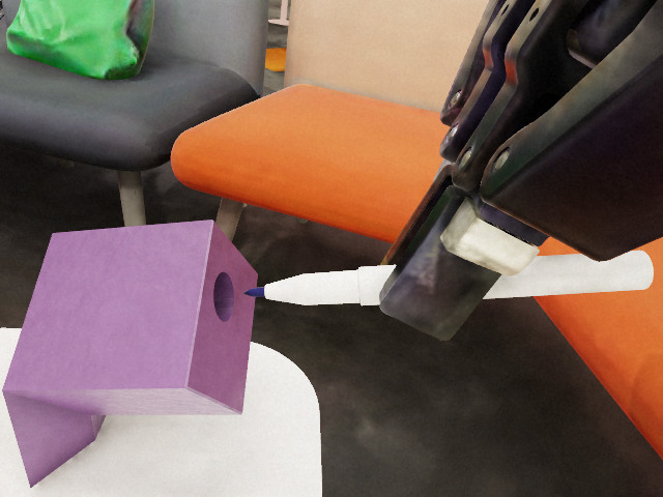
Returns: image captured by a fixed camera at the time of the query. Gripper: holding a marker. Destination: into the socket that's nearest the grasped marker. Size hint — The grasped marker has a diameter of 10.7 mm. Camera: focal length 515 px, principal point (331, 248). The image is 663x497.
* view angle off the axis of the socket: 66.1°

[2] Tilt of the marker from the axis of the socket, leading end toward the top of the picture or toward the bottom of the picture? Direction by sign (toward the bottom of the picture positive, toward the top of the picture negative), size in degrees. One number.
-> +0.4
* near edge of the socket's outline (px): (213, 297)
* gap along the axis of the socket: 7 mm
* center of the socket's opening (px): (224, 296)
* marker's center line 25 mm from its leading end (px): (329, 288)
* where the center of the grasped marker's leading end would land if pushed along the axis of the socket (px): (220, 294)
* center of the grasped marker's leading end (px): (241, 293)
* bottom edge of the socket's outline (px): (225, 321)
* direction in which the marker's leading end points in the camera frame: [-0.99, 0.07, 0.10]

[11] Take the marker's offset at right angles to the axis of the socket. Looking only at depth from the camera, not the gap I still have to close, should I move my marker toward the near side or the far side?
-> Toward the far side.

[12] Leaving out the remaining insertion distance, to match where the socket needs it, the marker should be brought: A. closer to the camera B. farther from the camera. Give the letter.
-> B
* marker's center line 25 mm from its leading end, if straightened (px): (327, 288)

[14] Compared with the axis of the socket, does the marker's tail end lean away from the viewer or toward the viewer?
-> away

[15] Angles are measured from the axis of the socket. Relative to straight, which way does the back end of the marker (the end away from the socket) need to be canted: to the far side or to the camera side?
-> Camera side
